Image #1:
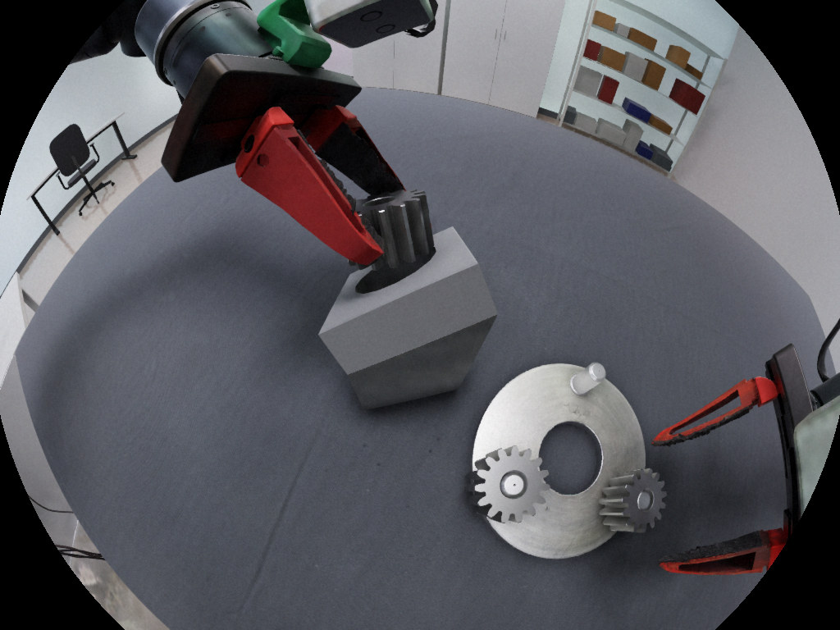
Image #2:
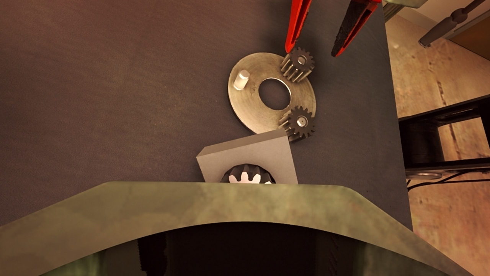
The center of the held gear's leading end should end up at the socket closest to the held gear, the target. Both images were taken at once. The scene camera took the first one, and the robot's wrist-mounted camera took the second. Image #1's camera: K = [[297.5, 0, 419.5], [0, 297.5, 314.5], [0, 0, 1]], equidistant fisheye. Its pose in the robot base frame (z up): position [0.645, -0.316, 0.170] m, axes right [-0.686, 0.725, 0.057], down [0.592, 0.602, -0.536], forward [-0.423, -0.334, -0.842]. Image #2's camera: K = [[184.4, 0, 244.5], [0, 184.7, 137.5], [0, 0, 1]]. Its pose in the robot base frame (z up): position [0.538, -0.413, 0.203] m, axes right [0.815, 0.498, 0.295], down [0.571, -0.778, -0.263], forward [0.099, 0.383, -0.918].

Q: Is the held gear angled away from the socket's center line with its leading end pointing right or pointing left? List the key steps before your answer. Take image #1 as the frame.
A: Leading end at [390, 250]
20 mm back along its center line: [382, 211]
If it were straight, that would be at [371, 214]
The difference has a component of 10.2 px right
At about 2.17 px/mm, that's 10.2 / 2.17 = 4.7 mm
Its rear end leans asin(4.7 / 20) = 14° that way, so its leading end points left
So: Left
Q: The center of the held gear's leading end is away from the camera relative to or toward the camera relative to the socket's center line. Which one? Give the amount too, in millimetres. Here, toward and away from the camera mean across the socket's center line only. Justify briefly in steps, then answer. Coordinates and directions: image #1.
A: Image #1: leading end at [390, 250], socket at [394, 267]
Image #2: leading end at [247, 193], socket at [248, 189]
Let g be the gap along the axis, d the offset away from image #1's camera, and s the offset to the right in image #1
s ≈ 2.3 mm
In image #1 it looks 8.2 mm out along the axis: 0.97 g + 0.26 d = 8.2
In image #2 it looks 0.0 mm across the axis (right is positive): -0.84 d - 0.55 s = 0.0
Solving: g = 8.9 mm, d = -1.5 mm
So: 1.5 mm toward
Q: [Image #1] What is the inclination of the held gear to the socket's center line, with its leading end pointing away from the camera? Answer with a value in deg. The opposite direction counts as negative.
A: 10
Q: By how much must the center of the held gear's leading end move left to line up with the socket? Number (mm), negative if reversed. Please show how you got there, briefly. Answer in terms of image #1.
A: Leading end at [390, 250], socket at [394, 267]
Gap along the axis ≈ 9.0 mm
Pushed straight in, it lands at [399, 266]
Its miss has a component of 4.7 px right
Scale that way ≈ 2.03 px/mm
Offset = 4.7 / 2.03 = 2.3 mm
So: 2.3
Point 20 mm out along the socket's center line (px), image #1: [375, 232]
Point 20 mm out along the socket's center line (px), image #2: [245, 206]
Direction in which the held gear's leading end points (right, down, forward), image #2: [0.05, -0.02, 1.00]
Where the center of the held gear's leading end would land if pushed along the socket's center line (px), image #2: [248, 186]
